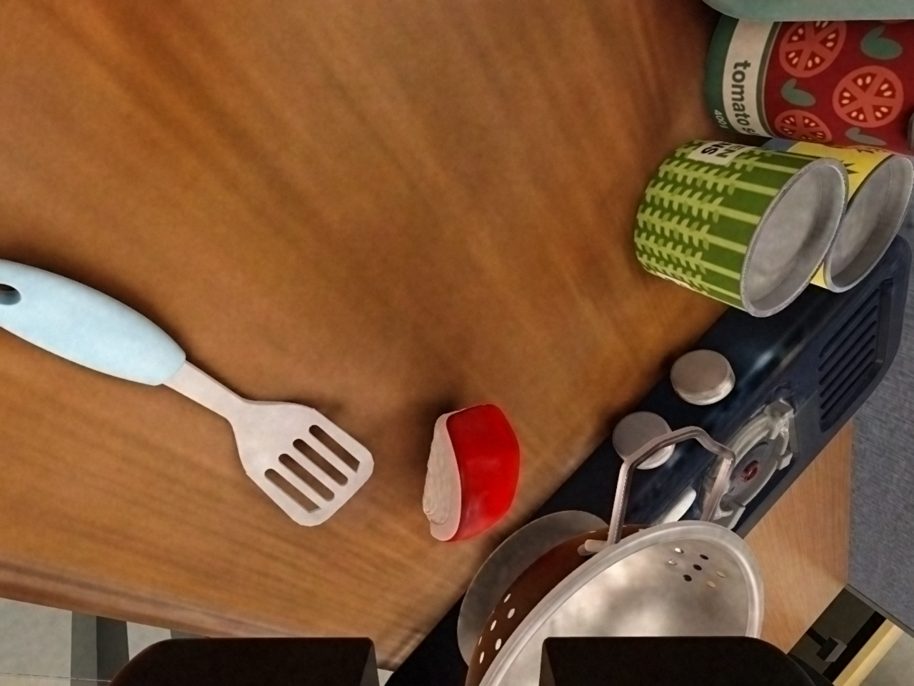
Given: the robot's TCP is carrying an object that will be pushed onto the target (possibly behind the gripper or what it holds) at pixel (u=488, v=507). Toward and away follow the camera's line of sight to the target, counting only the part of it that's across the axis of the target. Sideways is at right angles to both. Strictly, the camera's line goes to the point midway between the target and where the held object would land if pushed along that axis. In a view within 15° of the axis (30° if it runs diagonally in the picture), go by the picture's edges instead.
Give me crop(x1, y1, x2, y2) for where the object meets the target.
crop(340, 346, 680, 686)
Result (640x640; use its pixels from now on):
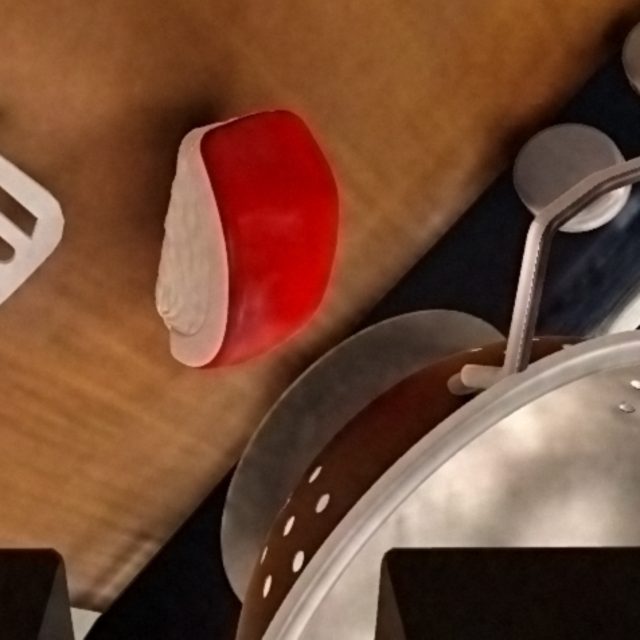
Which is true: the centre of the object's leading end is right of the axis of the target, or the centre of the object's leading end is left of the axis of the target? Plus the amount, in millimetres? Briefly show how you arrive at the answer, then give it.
Leading end at (382, 471), target at (279, 304)
Gap along the axis ≈ 38.8 mm
Pushed straight on, it lands at (255, 314)
Its miss has a component of 25.6 px left
Scale that way ≈ 5.16 px/mm
Offset = 25.6 / 5.16 = 5.0 mm
Answer: Left, 5.0 mm
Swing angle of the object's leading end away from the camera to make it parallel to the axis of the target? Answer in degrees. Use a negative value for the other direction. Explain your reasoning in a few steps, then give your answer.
If it were straight, the object would be seen about 67° from end-on
It's seen about 53° from end-on
Its rear end leans 67 - 53 = 14° towards the camera, so its leading end points away from the camera
Answer: -14
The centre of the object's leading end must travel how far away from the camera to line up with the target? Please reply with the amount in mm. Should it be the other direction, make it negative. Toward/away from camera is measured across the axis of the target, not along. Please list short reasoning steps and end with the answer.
Leading end at (382, 471), target at (279, 304)
Gap along the axis ≈ 38.8 mm
Pushed straight on, it lands at (255, 314)
Its miss has a component of 8.6 px towards the camera
Scale that way ≈ 2.88 px/mm
Offset = 8.6 / 2.88 = 3.0 mm
Answer: 3.0
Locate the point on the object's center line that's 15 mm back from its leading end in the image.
(438, 537)
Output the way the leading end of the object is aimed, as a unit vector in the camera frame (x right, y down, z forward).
[-0.43, -0.26, 0.86]
